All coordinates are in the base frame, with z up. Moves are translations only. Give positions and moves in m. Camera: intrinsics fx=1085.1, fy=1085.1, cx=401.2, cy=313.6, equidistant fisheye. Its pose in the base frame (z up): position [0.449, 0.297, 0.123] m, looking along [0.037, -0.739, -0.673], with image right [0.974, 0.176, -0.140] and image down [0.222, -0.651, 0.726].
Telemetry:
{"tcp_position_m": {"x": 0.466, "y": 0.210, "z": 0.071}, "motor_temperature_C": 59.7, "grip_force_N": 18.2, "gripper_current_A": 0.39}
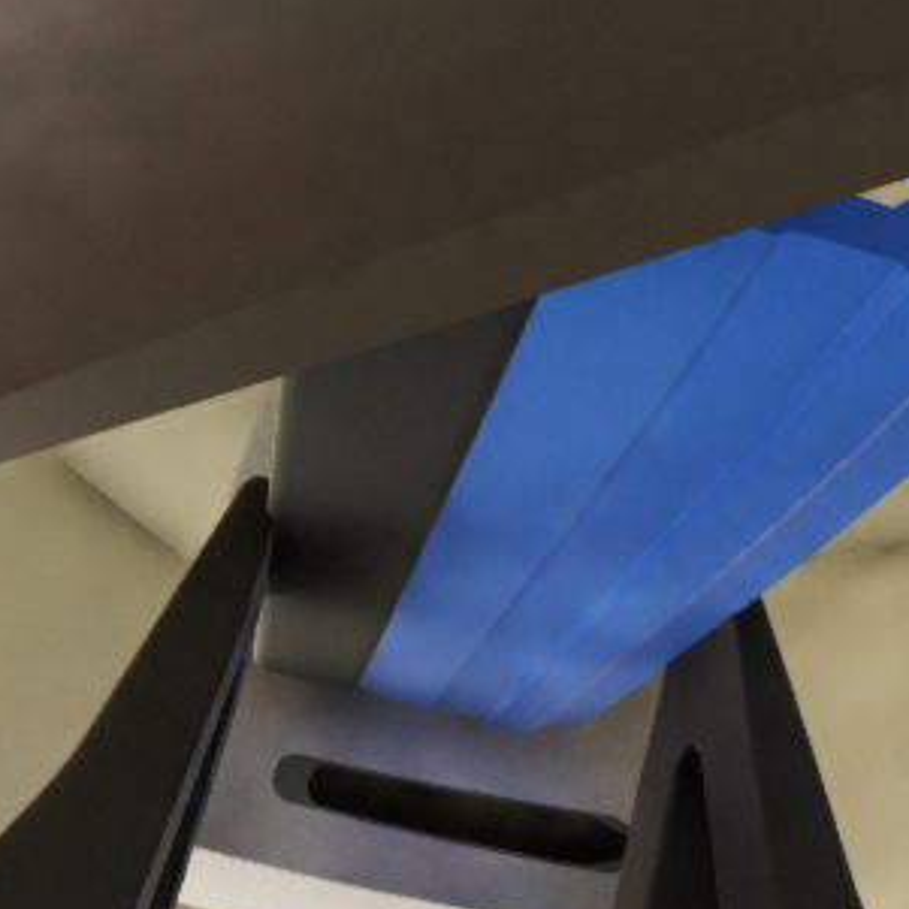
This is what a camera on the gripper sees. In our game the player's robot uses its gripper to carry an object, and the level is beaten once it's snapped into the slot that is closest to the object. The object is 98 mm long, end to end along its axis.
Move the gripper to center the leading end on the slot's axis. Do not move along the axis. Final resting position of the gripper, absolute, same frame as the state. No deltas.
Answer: {"x": 0.477, "y": 0.209, "z": 0.086}
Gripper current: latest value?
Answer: 0.39 A
